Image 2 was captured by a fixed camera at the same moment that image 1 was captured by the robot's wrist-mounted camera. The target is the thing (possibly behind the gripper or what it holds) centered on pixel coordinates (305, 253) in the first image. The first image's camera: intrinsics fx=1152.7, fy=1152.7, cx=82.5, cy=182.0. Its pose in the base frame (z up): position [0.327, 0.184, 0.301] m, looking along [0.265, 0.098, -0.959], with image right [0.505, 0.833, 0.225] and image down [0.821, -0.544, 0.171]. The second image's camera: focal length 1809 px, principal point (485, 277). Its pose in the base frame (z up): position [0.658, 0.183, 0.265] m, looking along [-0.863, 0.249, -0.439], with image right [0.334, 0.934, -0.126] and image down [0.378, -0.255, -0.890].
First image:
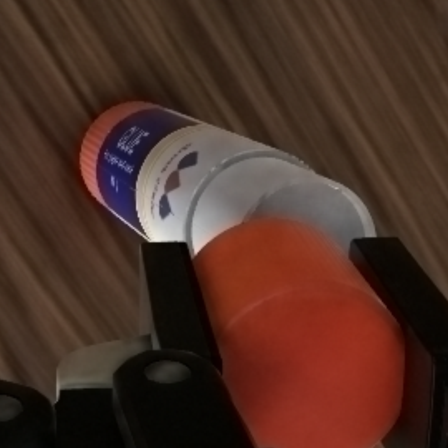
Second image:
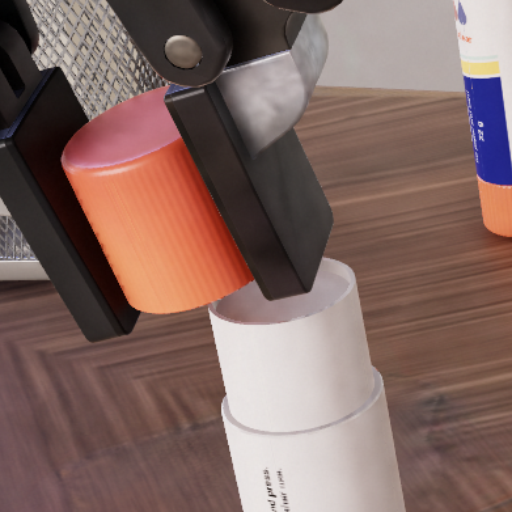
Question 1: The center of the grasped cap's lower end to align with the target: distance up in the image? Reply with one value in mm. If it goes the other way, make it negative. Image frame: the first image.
5
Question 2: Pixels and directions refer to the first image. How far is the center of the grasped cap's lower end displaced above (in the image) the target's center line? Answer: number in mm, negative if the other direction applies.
-5
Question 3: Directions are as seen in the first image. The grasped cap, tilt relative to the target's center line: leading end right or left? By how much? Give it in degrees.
right, 10°
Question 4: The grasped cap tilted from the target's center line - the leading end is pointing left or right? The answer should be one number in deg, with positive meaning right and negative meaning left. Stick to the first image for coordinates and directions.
10
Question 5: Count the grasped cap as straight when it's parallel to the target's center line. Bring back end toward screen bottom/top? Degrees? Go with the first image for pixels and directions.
Toward screen top, 6°
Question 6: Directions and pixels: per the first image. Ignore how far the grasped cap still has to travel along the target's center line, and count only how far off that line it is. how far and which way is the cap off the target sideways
9 mm left
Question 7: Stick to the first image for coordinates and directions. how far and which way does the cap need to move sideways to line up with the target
9 mm right
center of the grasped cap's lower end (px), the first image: (267, 304)
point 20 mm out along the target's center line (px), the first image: (365, 287)
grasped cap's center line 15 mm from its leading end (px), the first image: (290, 347)
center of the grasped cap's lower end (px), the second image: (207, 264)
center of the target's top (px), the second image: (281, 289)
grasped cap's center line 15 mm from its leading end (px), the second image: (169, 182)
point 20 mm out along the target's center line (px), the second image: (258, 174)
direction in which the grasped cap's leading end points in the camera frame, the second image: [0.31, 0.82, 0.48]
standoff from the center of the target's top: 7 mm
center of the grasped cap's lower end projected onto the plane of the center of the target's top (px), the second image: (216, 306)
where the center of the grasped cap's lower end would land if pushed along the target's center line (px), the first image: (248, 291)
